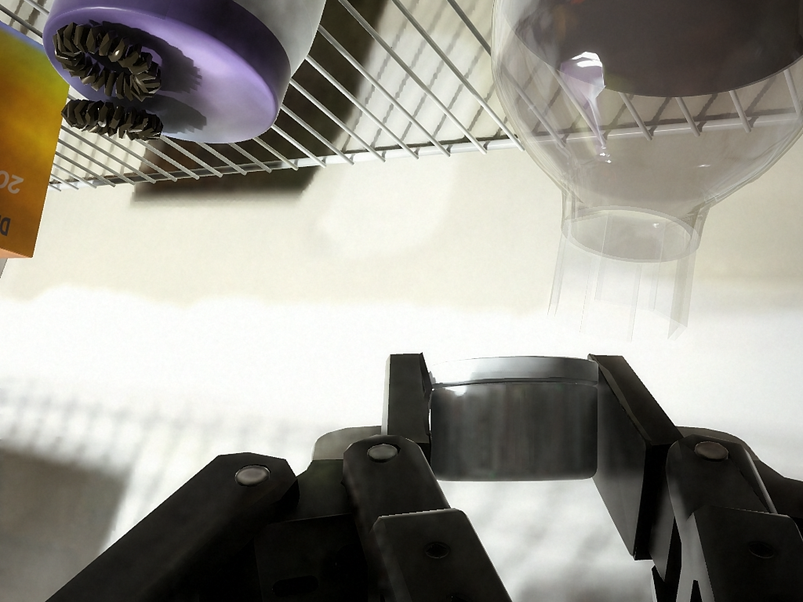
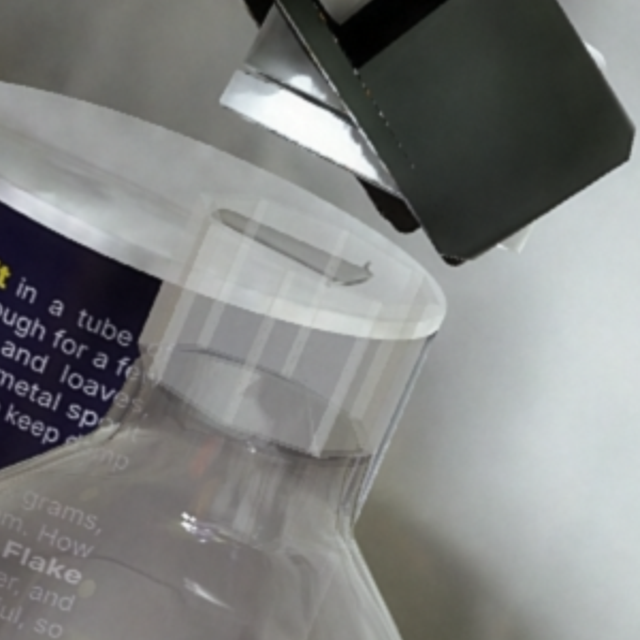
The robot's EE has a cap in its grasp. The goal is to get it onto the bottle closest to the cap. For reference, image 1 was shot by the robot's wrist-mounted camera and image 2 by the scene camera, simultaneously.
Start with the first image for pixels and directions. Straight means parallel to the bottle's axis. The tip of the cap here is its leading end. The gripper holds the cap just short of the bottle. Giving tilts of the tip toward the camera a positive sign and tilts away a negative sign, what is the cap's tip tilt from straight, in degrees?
+7.7°

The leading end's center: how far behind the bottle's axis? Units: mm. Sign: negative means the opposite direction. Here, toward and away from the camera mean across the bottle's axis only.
-3.3
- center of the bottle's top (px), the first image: (613, 323)
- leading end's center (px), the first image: (512, 365)
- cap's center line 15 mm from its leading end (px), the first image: (515, 447)
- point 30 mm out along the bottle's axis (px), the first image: (589, 481)
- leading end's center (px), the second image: (368, 181)
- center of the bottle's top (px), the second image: (320, 247)
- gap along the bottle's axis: 12.3 mm
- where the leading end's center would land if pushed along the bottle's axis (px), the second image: (320, 296)
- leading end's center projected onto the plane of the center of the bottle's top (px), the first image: (523, 303)
